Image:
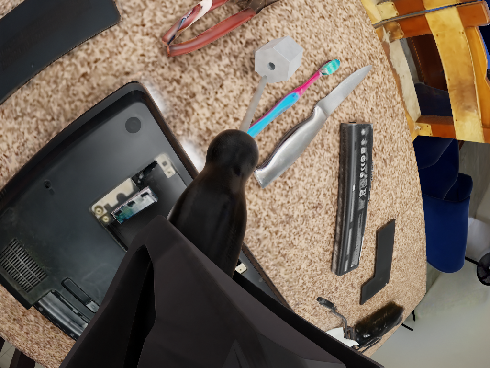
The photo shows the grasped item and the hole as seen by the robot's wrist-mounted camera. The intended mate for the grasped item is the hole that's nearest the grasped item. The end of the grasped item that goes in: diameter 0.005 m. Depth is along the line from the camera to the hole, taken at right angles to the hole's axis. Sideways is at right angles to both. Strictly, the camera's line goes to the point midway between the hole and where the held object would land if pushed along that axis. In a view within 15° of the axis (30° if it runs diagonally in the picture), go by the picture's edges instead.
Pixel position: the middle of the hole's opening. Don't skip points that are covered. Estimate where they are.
(271, 66)

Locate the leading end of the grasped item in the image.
(265, 75)

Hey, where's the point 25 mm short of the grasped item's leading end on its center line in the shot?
(258, 92)

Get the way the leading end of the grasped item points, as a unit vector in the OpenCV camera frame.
[0.24, -0.77, 0.59]

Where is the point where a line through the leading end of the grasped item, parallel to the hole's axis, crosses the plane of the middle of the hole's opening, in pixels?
(268, 73)

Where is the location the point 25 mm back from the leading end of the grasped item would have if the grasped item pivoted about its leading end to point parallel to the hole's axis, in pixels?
(249, 91)

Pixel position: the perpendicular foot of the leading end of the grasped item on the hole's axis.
(268, 68)

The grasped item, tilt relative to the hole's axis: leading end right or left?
left

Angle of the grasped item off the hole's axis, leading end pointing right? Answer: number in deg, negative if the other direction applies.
-10.4

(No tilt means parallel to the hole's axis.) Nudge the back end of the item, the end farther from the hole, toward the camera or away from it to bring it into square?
Away from it

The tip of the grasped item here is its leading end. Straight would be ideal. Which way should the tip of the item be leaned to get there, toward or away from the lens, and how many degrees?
Toward the lens, 11.8°

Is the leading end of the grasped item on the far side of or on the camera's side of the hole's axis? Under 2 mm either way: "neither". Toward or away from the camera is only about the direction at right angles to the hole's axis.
far side

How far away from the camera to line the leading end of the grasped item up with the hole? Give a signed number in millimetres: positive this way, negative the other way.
-7.0
